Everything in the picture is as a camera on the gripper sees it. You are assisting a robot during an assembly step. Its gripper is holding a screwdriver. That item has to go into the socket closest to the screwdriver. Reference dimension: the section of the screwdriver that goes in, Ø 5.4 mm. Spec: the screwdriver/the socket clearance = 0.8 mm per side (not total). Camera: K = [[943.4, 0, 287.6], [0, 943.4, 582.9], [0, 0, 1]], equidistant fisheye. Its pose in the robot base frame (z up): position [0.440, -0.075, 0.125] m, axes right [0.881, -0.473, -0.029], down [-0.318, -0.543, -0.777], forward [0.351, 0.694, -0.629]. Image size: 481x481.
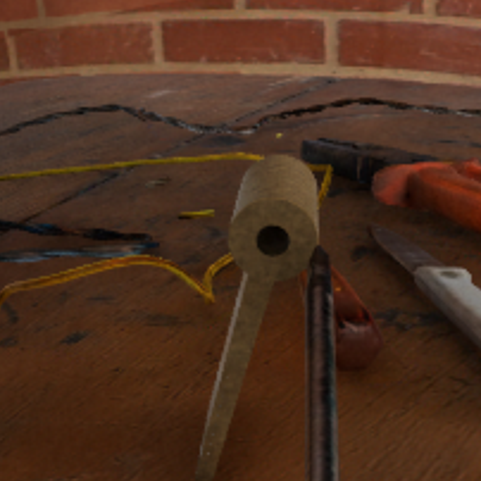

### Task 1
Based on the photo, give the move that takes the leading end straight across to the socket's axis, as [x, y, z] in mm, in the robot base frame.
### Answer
[-8.2, 4.6, 0.2]

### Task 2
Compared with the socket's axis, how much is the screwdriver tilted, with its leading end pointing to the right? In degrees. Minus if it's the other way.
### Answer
-1

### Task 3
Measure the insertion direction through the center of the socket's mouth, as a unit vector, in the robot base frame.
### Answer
[0.49, 0.87, 0.00]

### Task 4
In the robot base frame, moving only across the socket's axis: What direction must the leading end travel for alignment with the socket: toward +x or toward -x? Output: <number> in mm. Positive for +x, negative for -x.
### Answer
-8.2

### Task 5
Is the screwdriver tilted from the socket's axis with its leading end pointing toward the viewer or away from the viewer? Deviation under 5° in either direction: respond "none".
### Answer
toward

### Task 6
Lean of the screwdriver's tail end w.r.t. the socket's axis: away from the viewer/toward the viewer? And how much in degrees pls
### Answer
away, 13°
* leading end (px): (318, 246)
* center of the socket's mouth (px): (272, 240)
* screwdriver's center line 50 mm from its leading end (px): (321, 406)
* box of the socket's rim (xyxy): [255, 225, 289, 256]
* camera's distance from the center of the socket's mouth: 20.0 cm
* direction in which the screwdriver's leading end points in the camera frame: [0.01, -0.79, 0.61]
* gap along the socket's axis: 3.8 mm
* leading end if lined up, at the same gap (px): (272, 246)
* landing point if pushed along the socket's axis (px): (318, 240)
